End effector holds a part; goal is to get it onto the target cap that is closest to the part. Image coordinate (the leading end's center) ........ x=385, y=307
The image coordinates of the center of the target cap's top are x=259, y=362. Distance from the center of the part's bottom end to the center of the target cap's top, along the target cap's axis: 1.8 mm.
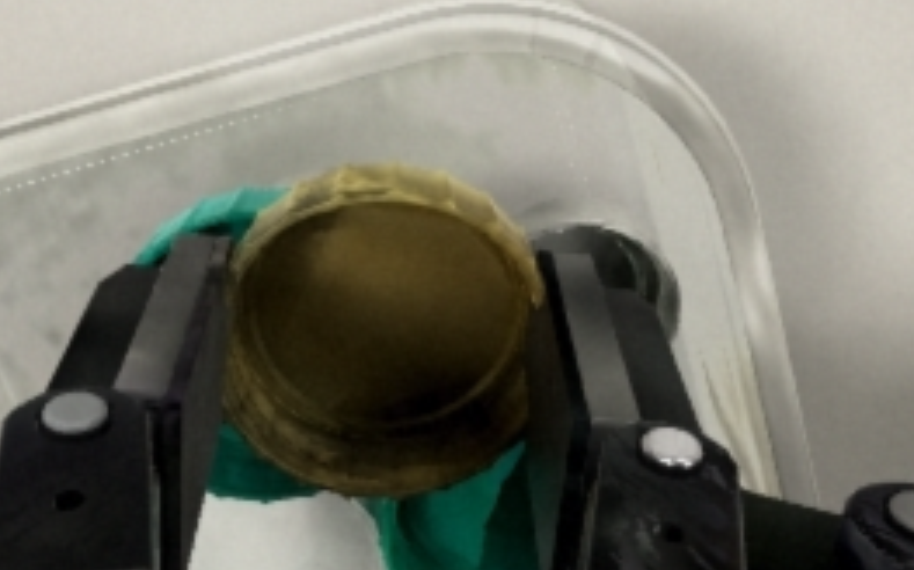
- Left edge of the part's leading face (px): x=222, y=284
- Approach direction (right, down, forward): [-0.04, -0.31, 0.95]
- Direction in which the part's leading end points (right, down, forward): [-0.04, -0.36, 0.93]
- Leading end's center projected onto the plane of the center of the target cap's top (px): x=385, y=301
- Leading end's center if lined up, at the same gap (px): x=257, y=369

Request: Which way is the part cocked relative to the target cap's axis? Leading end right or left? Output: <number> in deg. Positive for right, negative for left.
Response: -0.6

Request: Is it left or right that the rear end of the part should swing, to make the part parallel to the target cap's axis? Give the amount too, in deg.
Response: Left, 0.6°

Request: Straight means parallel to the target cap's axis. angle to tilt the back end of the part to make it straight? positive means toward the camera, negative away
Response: +3.4°

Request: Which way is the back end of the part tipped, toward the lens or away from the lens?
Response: Away from the lens

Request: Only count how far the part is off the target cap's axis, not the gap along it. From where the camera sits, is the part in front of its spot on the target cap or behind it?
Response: in front

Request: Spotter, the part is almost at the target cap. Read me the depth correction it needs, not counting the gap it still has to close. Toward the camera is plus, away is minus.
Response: -10.9 mm
